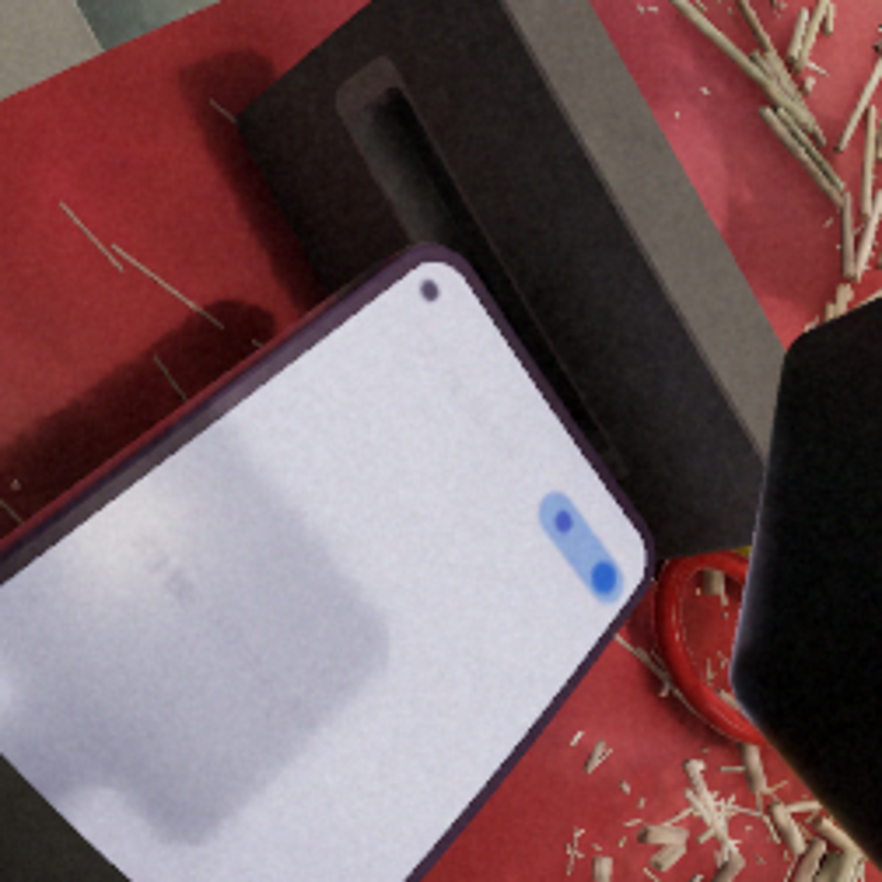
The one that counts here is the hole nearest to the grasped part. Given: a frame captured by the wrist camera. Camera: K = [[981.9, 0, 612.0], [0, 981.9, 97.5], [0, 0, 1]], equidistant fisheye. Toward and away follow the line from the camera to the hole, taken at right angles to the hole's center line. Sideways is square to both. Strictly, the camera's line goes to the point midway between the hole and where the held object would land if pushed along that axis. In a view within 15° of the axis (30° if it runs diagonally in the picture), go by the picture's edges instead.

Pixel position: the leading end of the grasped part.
(541, 406)
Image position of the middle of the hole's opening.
(475, 285)
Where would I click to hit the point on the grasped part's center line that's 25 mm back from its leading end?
(455, 495)
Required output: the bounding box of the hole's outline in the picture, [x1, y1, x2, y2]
[346, 81, 612, 466]
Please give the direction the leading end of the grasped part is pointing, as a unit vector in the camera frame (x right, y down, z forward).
[0.51, -0.38, 0.77]
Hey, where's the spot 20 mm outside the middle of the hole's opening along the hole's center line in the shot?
(406, 334)
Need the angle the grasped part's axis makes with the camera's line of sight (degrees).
55
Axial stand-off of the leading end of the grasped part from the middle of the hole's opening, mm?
7.5 mm
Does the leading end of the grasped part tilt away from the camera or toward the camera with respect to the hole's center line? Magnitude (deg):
6° toward
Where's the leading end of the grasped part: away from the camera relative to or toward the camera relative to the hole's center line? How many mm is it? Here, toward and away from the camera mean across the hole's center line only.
0.9 mm toward
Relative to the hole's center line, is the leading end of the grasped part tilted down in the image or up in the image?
Up
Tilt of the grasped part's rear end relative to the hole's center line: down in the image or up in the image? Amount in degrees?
3° down
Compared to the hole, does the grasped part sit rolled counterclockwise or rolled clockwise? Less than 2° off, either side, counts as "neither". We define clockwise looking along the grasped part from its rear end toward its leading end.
neither
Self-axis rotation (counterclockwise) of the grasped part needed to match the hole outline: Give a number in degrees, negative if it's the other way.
1
